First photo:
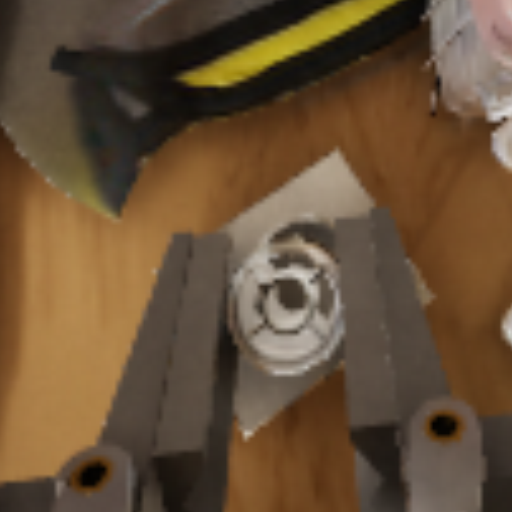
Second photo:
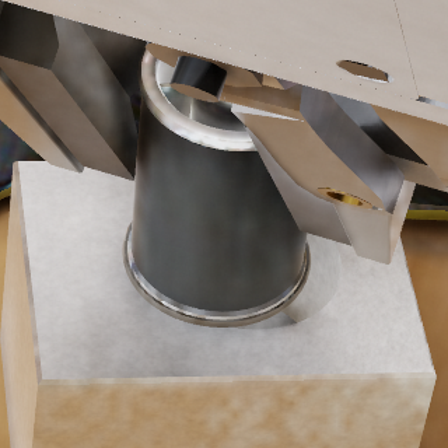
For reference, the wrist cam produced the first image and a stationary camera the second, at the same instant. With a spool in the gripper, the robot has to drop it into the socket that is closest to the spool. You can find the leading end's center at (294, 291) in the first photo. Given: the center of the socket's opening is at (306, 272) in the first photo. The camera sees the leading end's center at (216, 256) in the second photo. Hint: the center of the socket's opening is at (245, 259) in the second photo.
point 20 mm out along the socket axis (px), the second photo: (263, 149)
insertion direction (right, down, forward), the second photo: [-0.09, 0.71, 0.70]
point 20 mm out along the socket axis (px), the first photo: (304, 271)
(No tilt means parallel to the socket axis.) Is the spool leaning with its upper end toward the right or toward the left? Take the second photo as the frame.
Its upper end is leaning toward the left.
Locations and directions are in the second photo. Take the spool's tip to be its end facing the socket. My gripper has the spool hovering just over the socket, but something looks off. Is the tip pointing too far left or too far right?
Too far right.
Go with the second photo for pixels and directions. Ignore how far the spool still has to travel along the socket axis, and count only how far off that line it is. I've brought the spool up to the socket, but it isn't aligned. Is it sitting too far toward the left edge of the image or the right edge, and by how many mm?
The left edge, 3.9 mm
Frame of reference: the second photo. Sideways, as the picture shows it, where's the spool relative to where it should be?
Too far left
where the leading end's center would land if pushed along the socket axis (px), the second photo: (214, 270)
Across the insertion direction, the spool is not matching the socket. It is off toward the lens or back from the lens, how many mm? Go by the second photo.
Toward the lens, 3.1 mm.
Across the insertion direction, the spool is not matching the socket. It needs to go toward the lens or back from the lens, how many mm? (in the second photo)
Back from the lens, 3.1 mm.
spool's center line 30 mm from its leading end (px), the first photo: (287, 304)
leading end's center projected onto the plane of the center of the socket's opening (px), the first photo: (294, 291)
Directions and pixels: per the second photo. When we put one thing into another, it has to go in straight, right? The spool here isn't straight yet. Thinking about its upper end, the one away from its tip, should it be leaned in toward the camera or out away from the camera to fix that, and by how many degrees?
Out away from the camera, 3 degrees.
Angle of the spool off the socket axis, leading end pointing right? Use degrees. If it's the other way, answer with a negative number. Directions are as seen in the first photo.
0
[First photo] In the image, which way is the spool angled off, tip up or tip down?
Tip up
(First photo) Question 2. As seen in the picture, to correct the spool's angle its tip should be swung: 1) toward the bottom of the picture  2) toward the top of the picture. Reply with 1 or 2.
1
